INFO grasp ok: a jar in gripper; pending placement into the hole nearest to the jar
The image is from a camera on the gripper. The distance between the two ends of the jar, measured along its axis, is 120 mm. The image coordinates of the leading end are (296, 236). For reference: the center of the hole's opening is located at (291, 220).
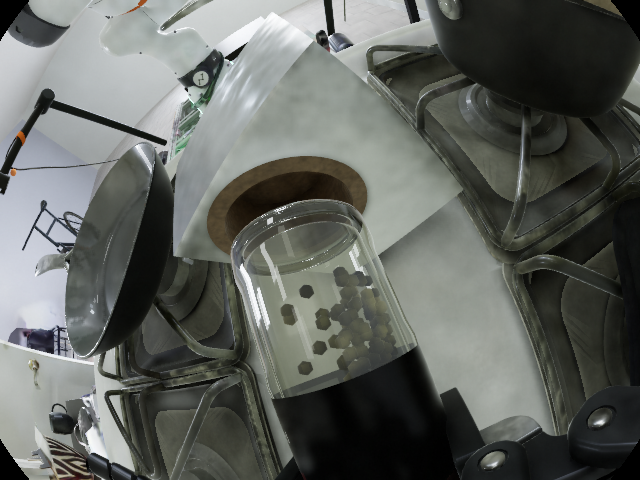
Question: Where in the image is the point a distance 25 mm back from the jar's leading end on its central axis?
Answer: (322, 308)

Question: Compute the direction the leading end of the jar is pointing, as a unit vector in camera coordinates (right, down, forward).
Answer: [-0.34, -0.85, 0.41]

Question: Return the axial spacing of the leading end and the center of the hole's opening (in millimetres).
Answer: 10.2

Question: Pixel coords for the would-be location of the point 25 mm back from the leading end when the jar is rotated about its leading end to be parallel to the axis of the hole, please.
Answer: (321, 307)

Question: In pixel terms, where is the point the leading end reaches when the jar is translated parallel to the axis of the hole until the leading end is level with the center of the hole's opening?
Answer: (288, 212)

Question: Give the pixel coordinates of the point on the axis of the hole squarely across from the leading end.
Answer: (299, 243)

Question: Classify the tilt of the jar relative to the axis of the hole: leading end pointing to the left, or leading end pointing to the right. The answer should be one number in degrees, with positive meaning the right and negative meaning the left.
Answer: -1

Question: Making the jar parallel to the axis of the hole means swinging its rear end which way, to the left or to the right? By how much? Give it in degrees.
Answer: 1° left

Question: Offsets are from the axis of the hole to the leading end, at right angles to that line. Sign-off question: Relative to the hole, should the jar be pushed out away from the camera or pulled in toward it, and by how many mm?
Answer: Out away from the camera, 5.1 mm

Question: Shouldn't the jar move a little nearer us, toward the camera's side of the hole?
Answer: No

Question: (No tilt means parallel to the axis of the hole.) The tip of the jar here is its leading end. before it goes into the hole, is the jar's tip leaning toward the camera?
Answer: yes
